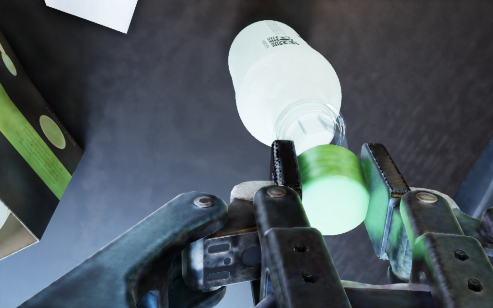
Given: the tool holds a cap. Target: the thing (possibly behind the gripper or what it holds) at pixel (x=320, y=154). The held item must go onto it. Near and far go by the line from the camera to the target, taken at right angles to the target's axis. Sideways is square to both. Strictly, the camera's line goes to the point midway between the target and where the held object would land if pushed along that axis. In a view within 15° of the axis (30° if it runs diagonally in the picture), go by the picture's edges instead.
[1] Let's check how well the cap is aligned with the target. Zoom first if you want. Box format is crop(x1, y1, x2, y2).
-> crop(280, 80, 410, 210)
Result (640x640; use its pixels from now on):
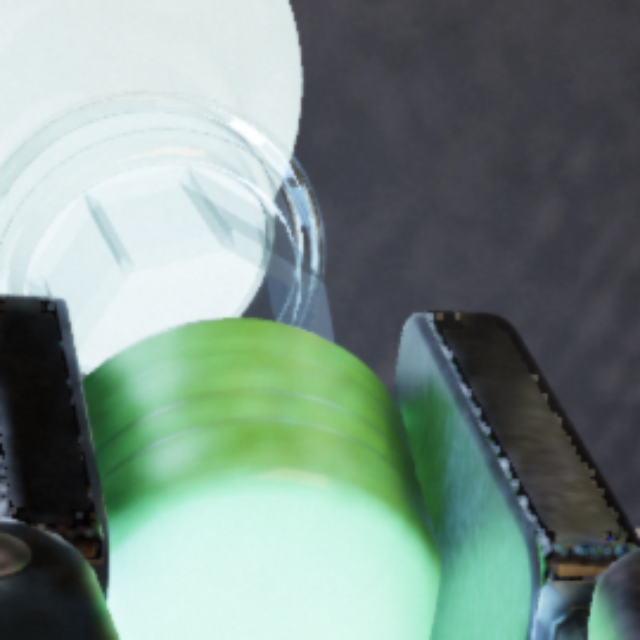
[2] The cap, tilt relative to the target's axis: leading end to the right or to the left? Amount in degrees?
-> Right, 10°
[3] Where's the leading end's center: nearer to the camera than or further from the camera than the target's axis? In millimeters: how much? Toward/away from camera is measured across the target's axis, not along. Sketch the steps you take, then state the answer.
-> Leading end at (221, 465), target at (200, 367)
Gap along the axis ≈ 3.2 mm
Pushed straight on, it lands at (211, 446)
Its miss has a component of 74.7 px further from the camera
Scale that way ≈ 12.85 px/mm
Offset = 74.7 / 12.85 = 5.8 mm
Answer: Further, 5.8 mm
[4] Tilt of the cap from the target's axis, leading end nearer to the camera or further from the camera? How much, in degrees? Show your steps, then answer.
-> If it were straight, the cap would be seen about 28° from end-on
It's seen about 36° from end-on
Its rear end leans 36 - 28 = 8° further from the camera, so its leading end points nearer to the camera
Answer: Nearer, 8°
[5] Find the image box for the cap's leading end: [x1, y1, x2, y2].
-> [36, 309, 406, 609]
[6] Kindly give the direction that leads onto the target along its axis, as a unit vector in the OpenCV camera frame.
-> [-0.08, -0.38, 0.92]
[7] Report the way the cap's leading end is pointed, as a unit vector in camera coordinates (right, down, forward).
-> [0.02, -0.55, 0.83]
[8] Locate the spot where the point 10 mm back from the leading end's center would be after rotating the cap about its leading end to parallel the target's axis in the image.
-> (255, 528)
